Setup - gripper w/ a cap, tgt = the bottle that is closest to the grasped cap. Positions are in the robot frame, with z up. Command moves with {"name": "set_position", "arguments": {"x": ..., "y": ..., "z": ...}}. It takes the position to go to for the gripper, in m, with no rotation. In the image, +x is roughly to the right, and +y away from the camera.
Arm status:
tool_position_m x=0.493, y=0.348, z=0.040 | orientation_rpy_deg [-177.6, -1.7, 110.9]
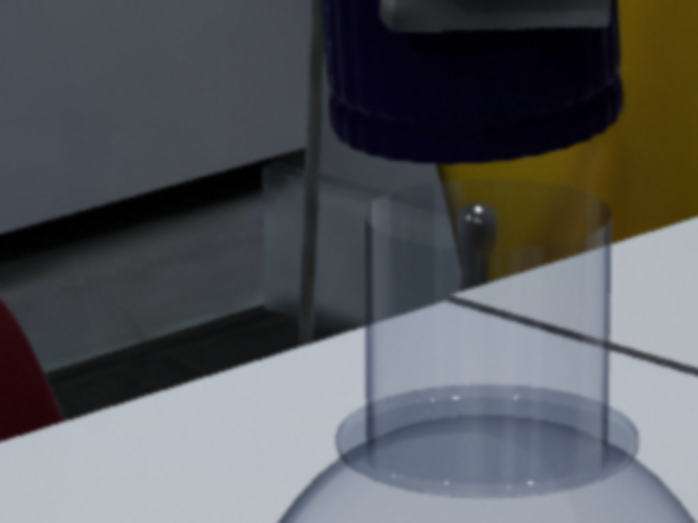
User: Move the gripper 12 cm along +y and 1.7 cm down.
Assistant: {"name": "set_position", "arguments": {"x": 0.493, "y": 0.468, "z": 0.023}}
